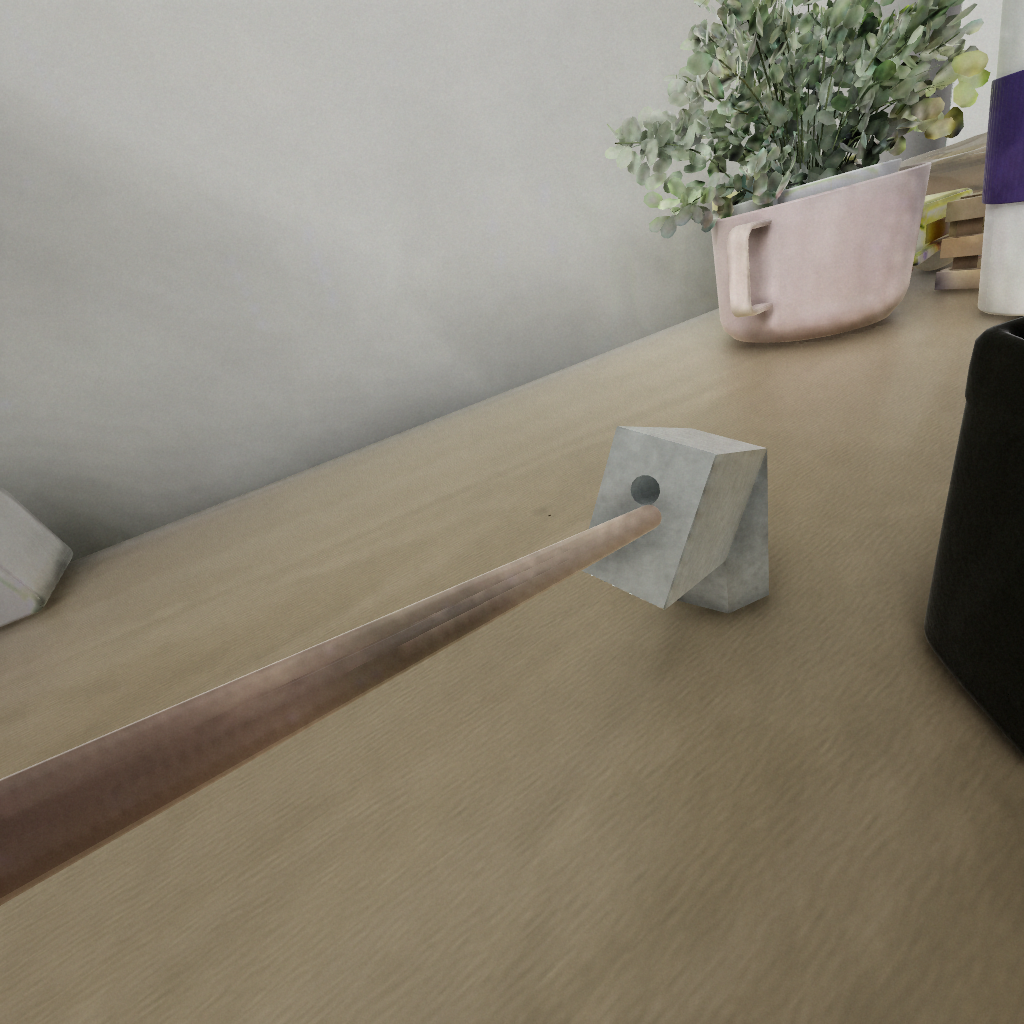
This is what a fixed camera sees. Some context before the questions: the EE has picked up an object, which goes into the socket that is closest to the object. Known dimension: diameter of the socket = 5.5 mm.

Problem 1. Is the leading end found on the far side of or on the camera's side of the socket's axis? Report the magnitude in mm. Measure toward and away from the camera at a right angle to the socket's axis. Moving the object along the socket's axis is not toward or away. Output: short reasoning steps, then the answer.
Leading end at [651, 515], socket at [645, 490]
Gap along the axis ≈ 8.4 mm
Pushed straight in, it lands at [669, 509]
Its miss has a component of 17.3 px towards the camera
Scale that way ≈ 5.5 px/mm
Offset = 17.3 / 5.5 = 3.1 mm
Answer: 3.1 mm to the camera's side
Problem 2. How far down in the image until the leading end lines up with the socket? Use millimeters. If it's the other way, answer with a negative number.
-4.5
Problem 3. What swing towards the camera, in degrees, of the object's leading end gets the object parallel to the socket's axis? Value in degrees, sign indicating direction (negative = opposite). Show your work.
Leading end at [651, 515]
50 mm back along its center line: [414, 633]
If it were straight, that would be at [426, 596]
The difference has a component of 22.2 px away from the camera
At about 7.99 px/mm, that's 22.2 / 7.99 = 2.8 mm
Its tail end leans asin(2.8 / 50) = 3° that way, so its leading end points towards the camera
Answer: -3
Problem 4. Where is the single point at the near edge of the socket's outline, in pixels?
[659, 485]
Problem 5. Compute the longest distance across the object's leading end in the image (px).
25
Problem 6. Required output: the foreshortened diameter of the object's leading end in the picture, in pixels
23
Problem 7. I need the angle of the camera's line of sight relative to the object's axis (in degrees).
26
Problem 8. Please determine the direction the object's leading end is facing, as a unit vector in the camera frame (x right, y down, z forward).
[0.61, -0.19, 0.77]
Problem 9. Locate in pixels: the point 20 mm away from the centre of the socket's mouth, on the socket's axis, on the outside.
[593, 502]
